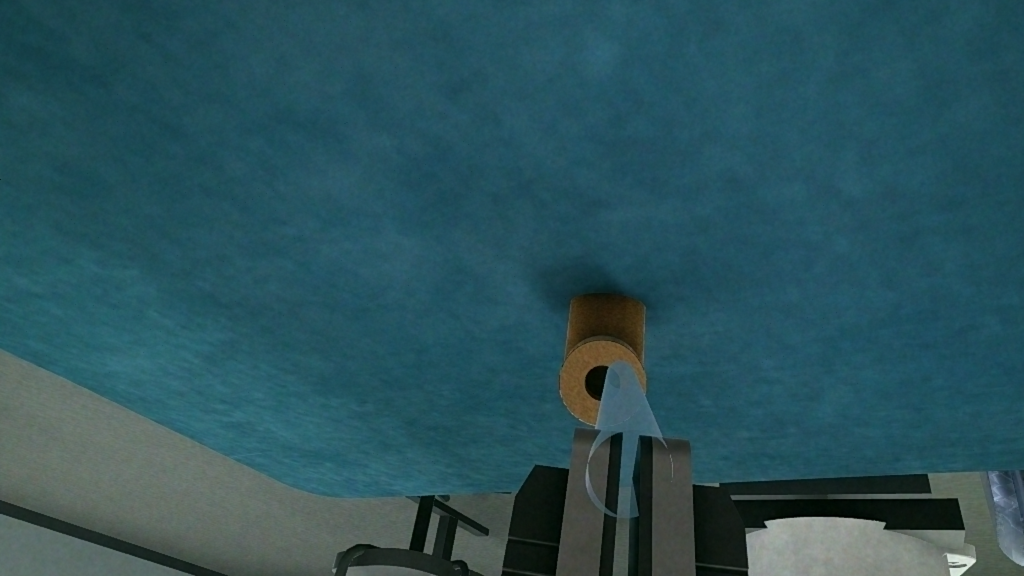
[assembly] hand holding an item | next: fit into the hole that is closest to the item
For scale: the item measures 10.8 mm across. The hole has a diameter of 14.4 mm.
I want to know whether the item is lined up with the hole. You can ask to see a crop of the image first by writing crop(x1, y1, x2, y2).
crop(540, 310, 680, 450)
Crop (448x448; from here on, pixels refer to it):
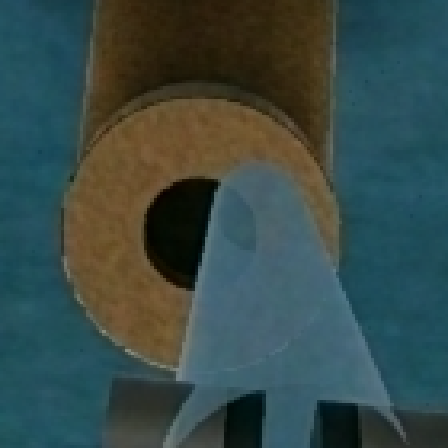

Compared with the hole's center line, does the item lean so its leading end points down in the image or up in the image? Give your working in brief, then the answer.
Leading end at [258, 207]
50 mm back along its center line: [262, 241]
If it were straight, that would be at [271, 268]
The difference has a component of 26.4 px up in the image
At about 10.12 px/mm, that's 26.4 / 10.12 = 2.6 mm
Its rear end leans asin(2.6 / 50) = 3° that way, so its leading end points down in the image
Answer: down

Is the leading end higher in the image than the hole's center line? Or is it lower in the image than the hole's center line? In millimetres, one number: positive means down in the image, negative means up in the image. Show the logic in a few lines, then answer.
Leading end at [258, 207], hole at [199, 234]
Gap along the axis ≈ 9.0 mm
Pushed straight in, it lands at [257, 198]
Its miss has a component of 36.9 px up in the image
Scale that way ≈ 7.91 px/mm
Offset = 36.9 / 7.91 = 4.7 mm
Answer: -4.7

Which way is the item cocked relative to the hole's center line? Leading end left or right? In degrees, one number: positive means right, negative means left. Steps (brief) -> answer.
Leading end at [258, 207]
50 mm back along its center line: [262, 241]
If it were straight, that would be at [271, 268]
The difference has a component of 8.7 px left
At about 10.24 px/mm, that's 8.7 / 10.24 = 0.8 mm
Its rear end leans asin(0.8 / 50) = 1° that way, so its leading end points right
Answer: 1

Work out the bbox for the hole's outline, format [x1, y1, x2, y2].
[142, 177, 256, 291]

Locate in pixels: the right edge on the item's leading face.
[304, 208]

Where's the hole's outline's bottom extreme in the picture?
[199, 291]

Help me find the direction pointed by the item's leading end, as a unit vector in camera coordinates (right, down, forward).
[0.15, 0.06, 0.99]
